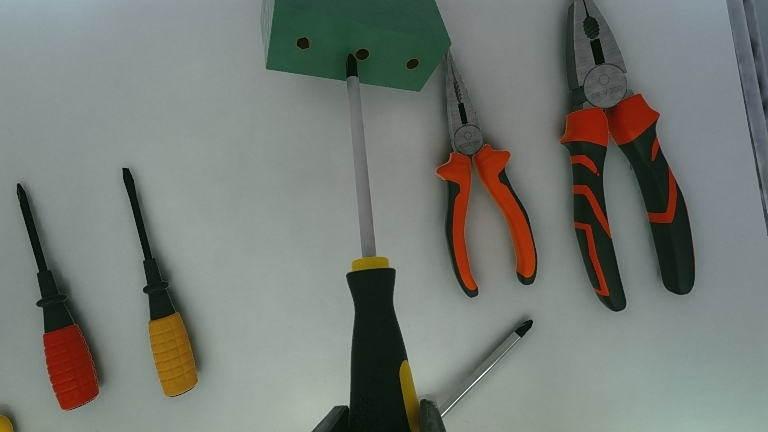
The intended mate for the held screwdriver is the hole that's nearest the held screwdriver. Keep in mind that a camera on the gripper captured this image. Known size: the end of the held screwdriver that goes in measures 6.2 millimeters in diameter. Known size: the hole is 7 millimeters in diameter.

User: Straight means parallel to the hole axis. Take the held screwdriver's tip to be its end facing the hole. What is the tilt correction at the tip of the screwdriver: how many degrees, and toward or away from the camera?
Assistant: 6.7° away from the camera
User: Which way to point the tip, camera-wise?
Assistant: Away from the camera.
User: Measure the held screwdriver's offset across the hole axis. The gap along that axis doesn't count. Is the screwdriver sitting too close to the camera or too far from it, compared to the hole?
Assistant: Too close
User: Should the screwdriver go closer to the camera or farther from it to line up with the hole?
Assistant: Farther
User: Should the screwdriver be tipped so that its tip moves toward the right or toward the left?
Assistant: Its tip should move toward the left.
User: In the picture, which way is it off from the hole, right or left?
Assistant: left
